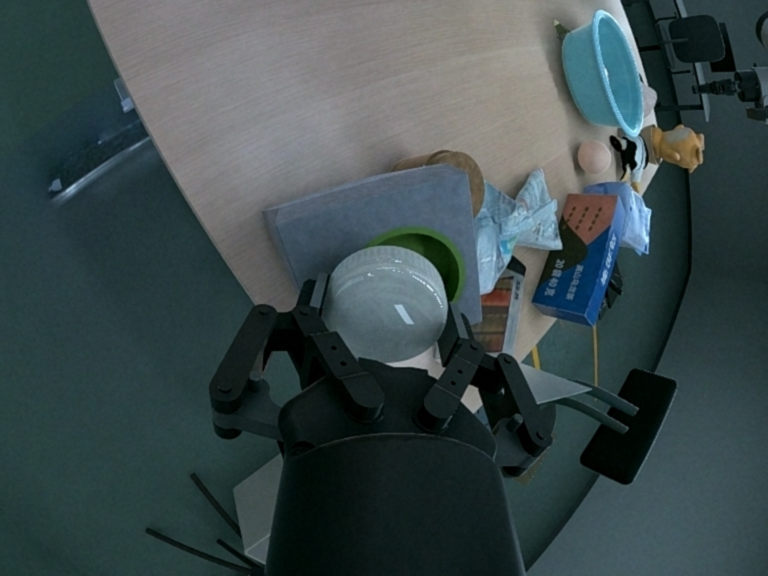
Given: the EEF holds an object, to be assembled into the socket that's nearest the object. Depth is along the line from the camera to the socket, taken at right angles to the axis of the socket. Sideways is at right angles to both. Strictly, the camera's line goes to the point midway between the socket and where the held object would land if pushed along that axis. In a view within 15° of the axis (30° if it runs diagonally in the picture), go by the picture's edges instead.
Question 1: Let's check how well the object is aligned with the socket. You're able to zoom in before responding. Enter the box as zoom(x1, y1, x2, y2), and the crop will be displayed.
zoom(230, 170, 540, 480)
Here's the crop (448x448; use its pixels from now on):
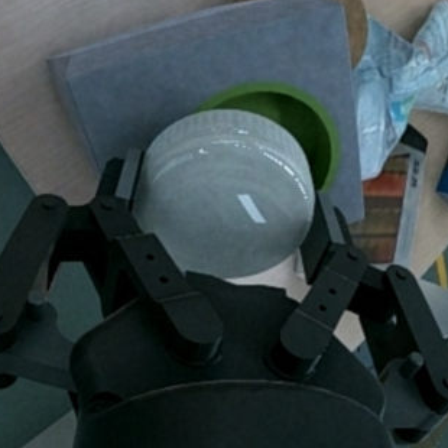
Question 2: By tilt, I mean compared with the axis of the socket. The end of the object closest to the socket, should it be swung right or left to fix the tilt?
It should be swung left.
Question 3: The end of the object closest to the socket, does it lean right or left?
It leans right.
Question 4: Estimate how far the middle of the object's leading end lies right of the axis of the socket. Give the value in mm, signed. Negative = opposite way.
-15.2
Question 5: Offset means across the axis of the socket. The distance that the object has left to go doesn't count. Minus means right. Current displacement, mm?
15.2 mm
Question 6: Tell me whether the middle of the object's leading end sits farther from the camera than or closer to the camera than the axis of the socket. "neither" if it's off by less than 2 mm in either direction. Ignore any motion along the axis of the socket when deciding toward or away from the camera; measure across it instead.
Closer
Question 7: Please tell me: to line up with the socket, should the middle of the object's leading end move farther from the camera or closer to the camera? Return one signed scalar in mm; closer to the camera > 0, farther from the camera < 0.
-12.4
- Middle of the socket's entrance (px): (256, 167)
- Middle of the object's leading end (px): (225, 183)
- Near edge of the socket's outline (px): (224, 100)
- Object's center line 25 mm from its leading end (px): (224, 223)
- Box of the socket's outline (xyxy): [175, 91, 331, 233]
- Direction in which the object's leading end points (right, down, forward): [0.01, -0.57, 0.82]
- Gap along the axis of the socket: 19.9 mm
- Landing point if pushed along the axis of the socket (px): (215, 161)
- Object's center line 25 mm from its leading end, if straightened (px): (239, 217)
